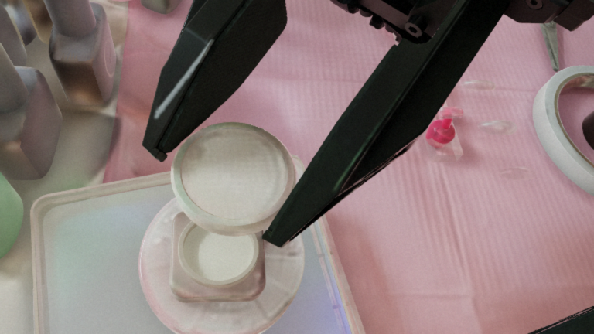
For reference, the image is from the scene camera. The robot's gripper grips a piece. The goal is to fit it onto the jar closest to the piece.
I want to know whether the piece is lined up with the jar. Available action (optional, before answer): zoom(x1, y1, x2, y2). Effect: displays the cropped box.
zoom(100, 104, 330, 334)
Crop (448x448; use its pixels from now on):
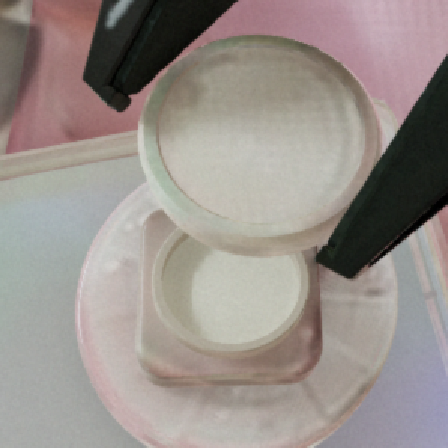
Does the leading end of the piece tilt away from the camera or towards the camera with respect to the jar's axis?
Away
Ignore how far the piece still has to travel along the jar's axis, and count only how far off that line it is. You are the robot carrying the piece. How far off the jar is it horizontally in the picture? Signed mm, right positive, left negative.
+2.9 mm
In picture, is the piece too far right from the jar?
Yes
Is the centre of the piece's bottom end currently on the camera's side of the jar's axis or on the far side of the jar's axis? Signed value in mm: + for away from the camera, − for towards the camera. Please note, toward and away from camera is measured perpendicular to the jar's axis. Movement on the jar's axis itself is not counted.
5.4
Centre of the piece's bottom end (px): (262, 150)
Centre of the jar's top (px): (231, 278)
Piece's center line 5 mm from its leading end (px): (261, 134)
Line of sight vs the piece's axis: 24°
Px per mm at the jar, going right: 6.1
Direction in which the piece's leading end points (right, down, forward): [-0.11, 0.43, 0.89]
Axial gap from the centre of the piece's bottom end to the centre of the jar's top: 36.2 mm
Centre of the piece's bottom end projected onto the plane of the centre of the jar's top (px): (251, 249)
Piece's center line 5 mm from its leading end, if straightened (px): (264, 132)
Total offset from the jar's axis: 6.1 mm
